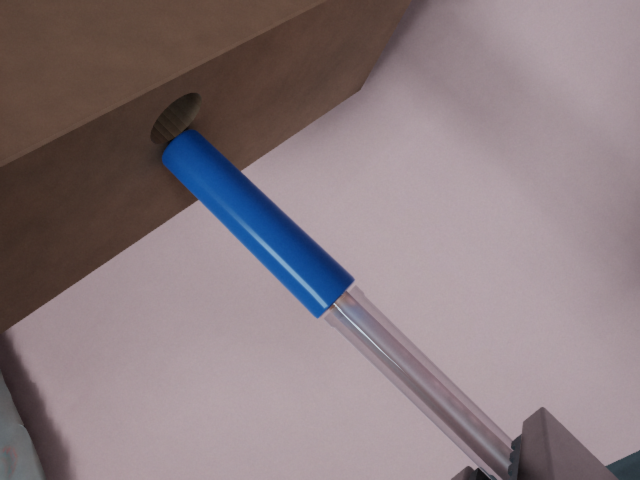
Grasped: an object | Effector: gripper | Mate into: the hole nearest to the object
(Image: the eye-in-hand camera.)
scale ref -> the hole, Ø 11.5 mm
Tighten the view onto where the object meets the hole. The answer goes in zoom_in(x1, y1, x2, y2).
zoom_in(100, 30, 340, 270)
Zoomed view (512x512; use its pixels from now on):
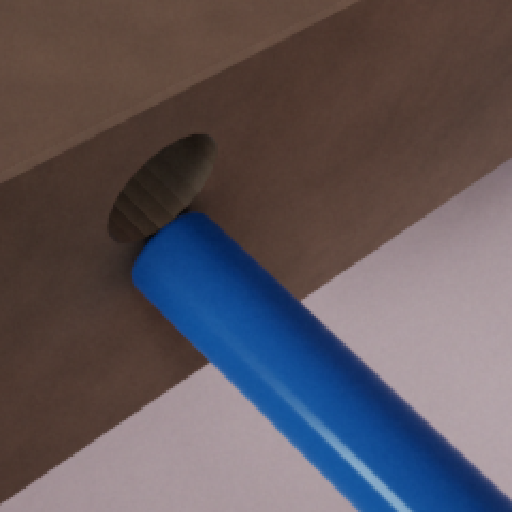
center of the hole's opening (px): x=163, y=189
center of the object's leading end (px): x=165, y=245
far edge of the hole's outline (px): x=183, y=210
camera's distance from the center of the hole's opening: 11.1 cm
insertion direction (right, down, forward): [-0.71, -0.70, 0.12]

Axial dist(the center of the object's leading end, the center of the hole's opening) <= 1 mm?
yes
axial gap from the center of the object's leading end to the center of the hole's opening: 0.2 mm
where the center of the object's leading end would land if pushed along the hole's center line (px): x=163, y=243

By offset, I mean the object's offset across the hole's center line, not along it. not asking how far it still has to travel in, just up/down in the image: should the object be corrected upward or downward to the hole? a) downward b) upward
b

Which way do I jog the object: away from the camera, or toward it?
toward

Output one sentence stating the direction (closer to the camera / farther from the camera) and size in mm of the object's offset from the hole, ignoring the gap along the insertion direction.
The object is 8.0 mm farther from the camera.
